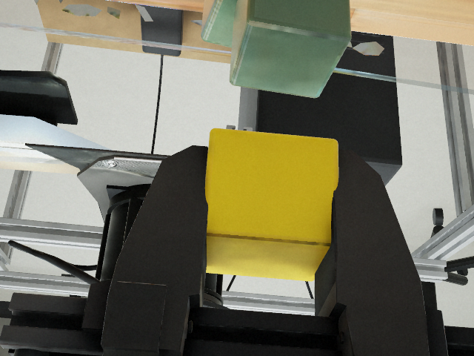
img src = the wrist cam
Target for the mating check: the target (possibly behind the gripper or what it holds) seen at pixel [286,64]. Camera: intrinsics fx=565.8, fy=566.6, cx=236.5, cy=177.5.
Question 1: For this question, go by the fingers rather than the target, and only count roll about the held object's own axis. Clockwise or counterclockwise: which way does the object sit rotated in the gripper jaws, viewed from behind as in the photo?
Clockwise
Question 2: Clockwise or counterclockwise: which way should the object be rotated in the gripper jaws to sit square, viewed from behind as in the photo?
Counterclockwise
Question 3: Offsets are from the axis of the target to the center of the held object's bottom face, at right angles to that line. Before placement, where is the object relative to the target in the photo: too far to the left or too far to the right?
It's too far to the left.
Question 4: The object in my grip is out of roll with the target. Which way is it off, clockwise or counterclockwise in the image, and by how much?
Counterclockwise, by 6°.
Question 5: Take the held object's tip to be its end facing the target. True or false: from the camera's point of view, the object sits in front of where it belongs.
True
